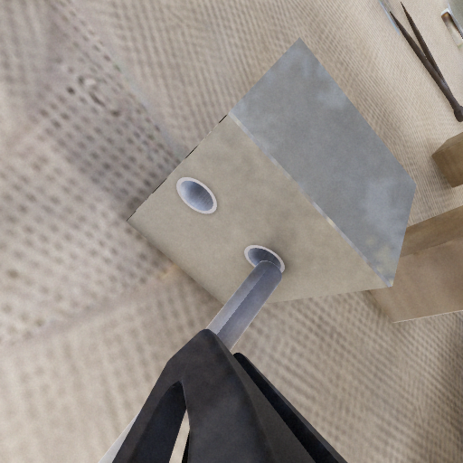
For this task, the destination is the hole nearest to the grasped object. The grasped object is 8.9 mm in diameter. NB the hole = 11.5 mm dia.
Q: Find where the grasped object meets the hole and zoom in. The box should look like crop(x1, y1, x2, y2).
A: crop(230, 220, 360, 350)
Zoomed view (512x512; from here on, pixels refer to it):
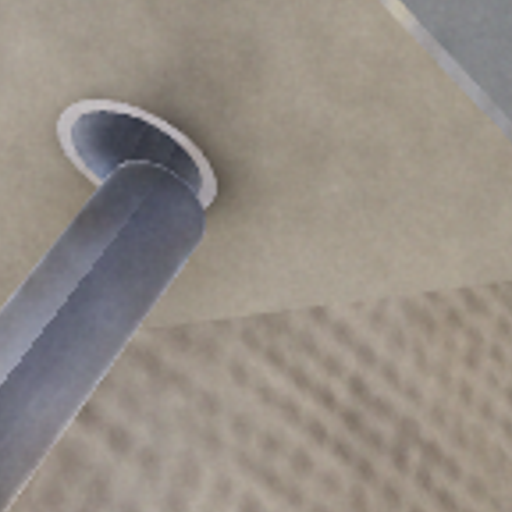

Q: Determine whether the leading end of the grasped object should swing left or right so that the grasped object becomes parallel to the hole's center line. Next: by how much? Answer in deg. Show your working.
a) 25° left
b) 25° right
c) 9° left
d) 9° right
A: Leading end at (167, 191)
10 mm back along its center line: (98, 281)
If it were straight, that would be at (115, 291)
The difference has a component of 19.6 px left
At about 13.22 px/mm, that's 19.6 / 13.22 = 1.5 mm
Its tail end leans asin(1.5 / 10) = 9° that way, so its leading end points right
=> c

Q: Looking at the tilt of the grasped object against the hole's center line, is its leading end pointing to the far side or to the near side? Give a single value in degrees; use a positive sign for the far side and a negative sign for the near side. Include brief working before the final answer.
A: Leading end at (167, 191)
10 mm back along its center line: (98, 281)
If it were straight, that would be at (115, 291)
The difference has a component of 1.5 px to the far side
At about 5.75 px/mm, that's 1.5 / 5.75 = 0.3 mm
Its tail end leans asin(0.3 / 10) = 2° that way, so its leading end points to the near side
=> -2

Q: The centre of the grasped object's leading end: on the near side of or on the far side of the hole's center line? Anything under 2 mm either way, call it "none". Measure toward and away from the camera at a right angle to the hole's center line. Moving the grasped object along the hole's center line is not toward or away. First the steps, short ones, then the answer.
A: Leading end at (167, 191), hole at (135, 159)
Gap along the axis ≈ 1.0 mm
Pushed straight in, it lands at (171, 182)
Its miss has a component of 2.8 px to the far side
Scale that way ≈ 6.42 px/mm
Offset = 2.8 / 6.42 = 0.4 mm
=> none

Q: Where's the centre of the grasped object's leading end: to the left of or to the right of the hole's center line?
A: right

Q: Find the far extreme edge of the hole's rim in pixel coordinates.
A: (119, 191)

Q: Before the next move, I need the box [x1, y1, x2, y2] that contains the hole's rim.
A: [70, 110, 201, 205]

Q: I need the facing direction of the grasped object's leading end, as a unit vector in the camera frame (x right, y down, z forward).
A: [0.59, -0.64, 0.49]

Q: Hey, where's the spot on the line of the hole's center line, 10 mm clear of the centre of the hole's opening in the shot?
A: (81, 256)
